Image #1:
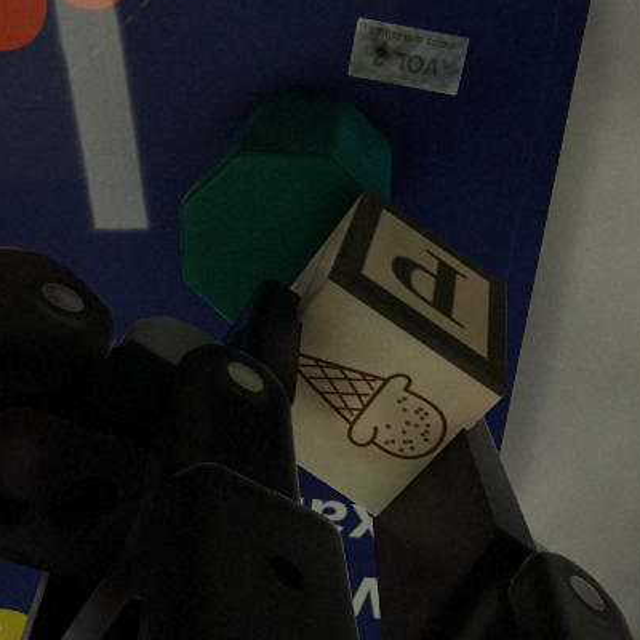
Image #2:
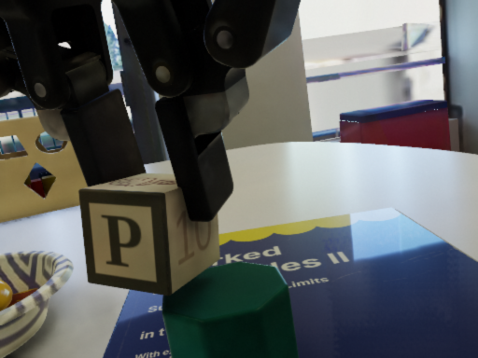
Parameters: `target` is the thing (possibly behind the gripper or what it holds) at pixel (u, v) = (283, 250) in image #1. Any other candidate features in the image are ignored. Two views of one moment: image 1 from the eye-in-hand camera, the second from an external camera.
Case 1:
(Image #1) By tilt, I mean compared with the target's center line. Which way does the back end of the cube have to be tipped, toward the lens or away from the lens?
Toward the lens
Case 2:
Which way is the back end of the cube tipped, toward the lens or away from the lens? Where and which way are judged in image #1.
Away from the lens
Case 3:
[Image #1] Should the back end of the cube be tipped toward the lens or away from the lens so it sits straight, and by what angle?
Toward the lens, 2.7°
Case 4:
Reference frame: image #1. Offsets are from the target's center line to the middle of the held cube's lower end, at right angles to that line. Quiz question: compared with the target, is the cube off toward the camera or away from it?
Away from it
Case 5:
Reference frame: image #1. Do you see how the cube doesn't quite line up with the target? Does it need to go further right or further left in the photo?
It needs to go further left.
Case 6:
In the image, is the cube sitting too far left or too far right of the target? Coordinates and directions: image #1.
Right
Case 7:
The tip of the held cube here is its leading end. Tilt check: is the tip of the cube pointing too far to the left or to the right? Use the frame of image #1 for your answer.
right
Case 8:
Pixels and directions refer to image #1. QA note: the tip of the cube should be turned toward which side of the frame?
Left
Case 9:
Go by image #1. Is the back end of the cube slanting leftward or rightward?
It slants leftward.
